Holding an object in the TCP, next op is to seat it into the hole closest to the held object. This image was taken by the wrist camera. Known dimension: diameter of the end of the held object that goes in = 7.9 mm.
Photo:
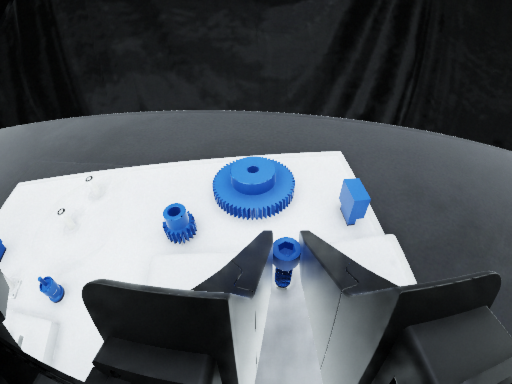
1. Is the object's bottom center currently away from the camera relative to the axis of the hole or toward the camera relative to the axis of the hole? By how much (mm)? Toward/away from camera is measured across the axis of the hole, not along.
Toward, 2 mm

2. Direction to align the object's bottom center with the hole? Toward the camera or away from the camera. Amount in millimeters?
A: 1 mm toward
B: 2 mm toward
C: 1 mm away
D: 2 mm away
D

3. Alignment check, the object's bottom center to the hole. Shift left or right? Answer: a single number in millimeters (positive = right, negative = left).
0

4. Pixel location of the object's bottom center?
[282, 280]

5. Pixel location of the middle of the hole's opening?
[282, 282]

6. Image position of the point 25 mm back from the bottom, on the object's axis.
[286, 252]

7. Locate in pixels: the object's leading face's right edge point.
[290, 281]

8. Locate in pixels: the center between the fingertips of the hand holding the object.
[283, 241]

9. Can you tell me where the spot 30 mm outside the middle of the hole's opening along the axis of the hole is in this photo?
[286, 250]

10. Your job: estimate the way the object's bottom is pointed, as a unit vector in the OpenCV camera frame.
[0.02, 0.75, 0.66]

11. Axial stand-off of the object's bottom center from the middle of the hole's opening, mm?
6 mm

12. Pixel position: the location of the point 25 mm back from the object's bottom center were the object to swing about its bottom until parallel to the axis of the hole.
[285, 253]
